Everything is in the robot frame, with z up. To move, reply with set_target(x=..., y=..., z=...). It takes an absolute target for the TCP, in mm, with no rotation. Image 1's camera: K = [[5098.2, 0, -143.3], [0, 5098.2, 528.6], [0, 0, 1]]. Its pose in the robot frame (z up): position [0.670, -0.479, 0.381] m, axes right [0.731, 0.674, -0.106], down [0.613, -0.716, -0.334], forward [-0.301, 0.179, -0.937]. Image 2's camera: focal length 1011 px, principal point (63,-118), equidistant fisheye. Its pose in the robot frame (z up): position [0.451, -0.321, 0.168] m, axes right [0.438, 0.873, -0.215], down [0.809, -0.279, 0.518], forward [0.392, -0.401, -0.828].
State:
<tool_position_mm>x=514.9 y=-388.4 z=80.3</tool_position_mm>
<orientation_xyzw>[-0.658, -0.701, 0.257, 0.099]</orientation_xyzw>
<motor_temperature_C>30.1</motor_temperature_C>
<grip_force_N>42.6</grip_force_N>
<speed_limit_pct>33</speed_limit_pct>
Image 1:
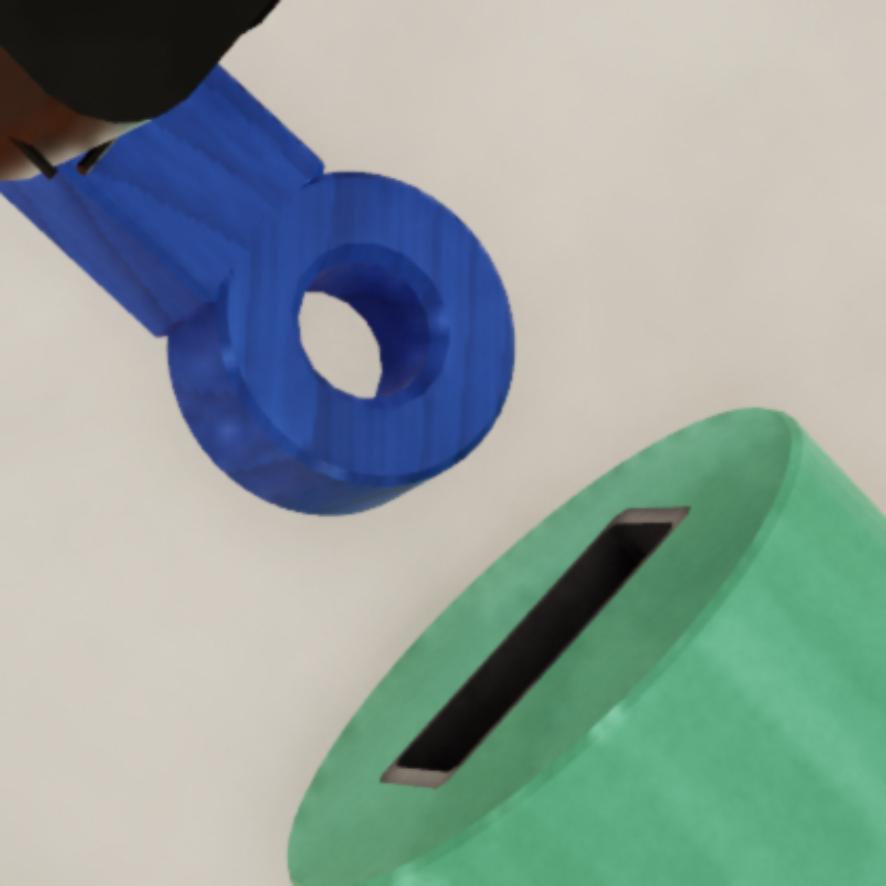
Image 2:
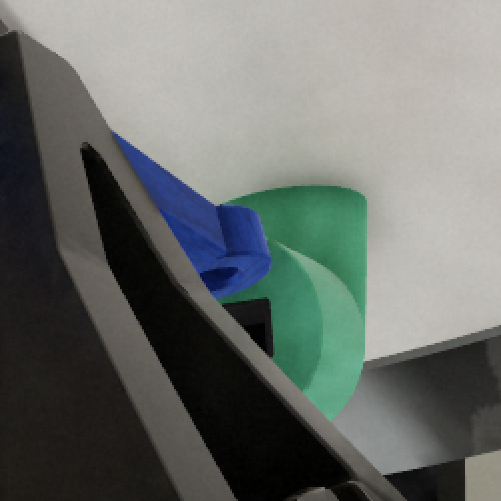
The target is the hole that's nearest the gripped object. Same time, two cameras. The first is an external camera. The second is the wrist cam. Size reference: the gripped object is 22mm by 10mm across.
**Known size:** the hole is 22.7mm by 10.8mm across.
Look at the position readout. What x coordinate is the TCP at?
514.9
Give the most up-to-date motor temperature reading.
30.1 C
